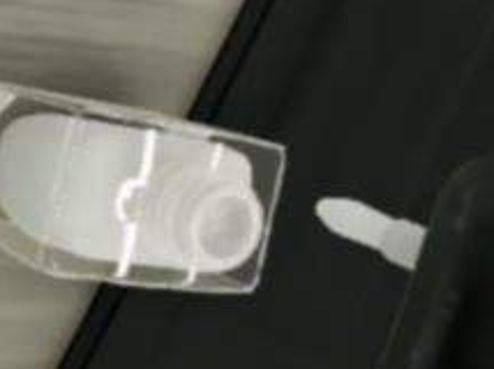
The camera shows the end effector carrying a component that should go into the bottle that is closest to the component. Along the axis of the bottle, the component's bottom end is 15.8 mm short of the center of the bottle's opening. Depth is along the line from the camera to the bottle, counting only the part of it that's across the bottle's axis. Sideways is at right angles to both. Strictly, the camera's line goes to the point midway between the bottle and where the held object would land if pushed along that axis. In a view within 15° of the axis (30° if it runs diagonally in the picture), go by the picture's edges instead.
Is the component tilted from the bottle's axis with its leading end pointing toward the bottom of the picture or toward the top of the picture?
up
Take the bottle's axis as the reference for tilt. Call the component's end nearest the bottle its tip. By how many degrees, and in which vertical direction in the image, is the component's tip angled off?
3° up
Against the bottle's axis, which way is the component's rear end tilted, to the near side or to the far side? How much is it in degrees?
far side, 3°
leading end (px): (325, 207)
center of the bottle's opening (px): (227, 227)
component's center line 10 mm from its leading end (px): (383, 233)
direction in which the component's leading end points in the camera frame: [-0.62, -0.13, 0.77]
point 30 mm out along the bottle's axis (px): (387, 291)
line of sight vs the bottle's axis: 35°
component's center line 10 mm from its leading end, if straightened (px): (382, 226)
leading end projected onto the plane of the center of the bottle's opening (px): (246, 180)
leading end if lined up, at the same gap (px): (305, 258)
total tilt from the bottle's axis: 5°
